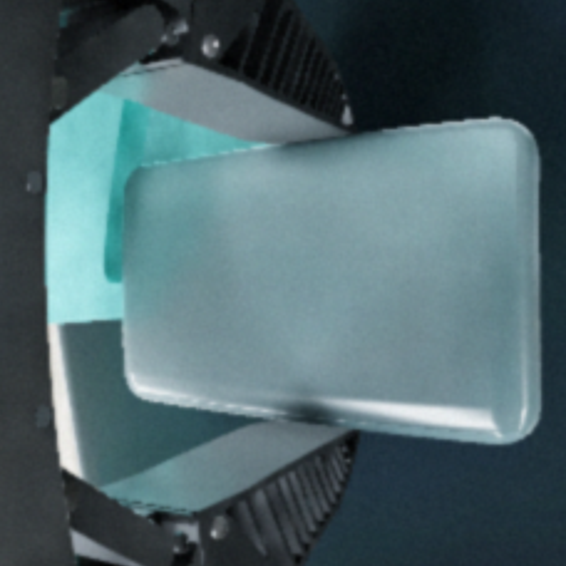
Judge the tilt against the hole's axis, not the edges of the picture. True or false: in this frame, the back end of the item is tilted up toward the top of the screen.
True

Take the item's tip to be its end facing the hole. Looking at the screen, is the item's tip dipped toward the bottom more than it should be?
Yes

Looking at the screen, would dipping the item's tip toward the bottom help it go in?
No

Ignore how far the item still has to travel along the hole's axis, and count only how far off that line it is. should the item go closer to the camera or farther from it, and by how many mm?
closer to the camera, 5.9 mm

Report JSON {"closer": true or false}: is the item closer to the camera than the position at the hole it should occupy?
{"closer": false}

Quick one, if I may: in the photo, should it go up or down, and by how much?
Up, 30.2 mm

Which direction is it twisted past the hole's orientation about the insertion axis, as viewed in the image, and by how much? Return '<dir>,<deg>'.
clockwise,2
